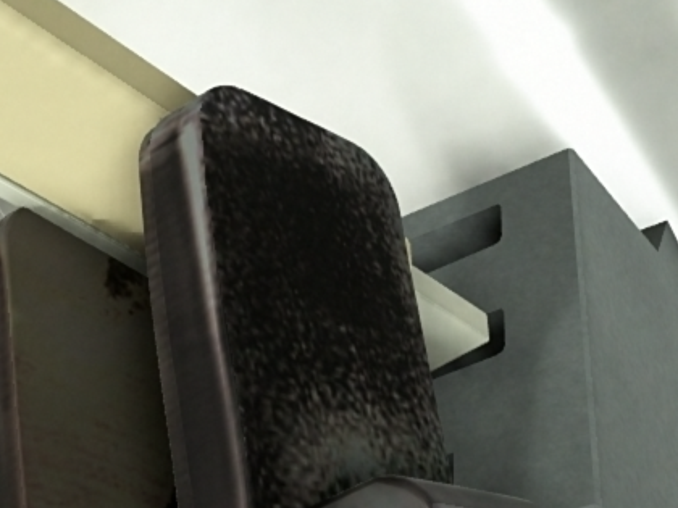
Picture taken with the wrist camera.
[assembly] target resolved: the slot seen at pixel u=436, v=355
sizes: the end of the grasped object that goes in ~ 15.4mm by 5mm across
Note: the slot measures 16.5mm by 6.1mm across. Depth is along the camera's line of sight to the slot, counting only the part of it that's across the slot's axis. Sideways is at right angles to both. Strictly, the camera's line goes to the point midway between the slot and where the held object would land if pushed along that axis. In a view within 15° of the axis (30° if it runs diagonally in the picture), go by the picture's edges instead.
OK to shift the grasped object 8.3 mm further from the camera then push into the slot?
No. Tilt the grasped object's rear end 7 degrees toward the top of the picture and 4 degrees nearer to the camera, pivoting on its leading end. Turn it 3 degrees clockwise, as seen from its rear end. Then make that move, and guide it straight in.
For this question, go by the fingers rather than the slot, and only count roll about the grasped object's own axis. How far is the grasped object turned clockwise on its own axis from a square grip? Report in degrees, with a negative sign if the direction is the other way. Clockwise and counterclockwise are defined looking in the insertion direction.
-3
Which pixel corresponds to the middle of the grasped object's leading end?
(441, 353)
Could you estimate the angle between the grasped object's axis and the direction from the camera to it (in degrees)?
50 degrees
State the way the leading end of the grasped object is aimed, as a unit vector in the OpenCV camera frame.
[0.67, 0.45, 0.59]
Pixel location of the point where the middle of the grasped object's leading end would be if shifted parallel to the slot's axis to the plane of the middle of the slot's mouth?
(483, 390)
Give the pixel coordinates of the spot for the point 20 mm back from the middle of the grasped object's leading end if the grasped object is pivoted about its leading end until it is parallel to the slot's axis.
(312, 242)
